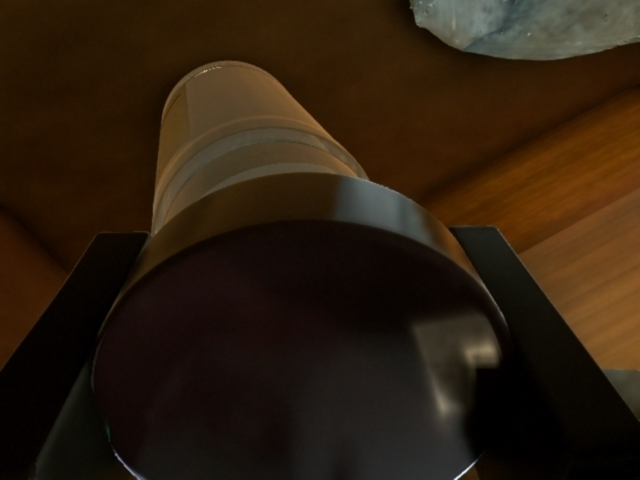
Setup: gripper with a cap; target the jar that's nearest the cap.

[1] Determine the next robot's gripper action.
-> Swing the cap's back end 12 deg right and 4 deg away from the camera, pivoting on its leading end. Shift the cap 2.9 mm away from the camera. Then slide it straight on.
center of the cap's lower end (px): (304, 335)
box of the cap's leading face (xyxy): [124, 171, 478, 451]
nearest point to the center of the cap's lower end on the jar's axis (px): (314, 350)
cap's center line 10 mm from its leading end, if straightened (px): (327, 395)
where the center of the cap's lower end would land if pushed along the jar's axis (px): (277, 264)
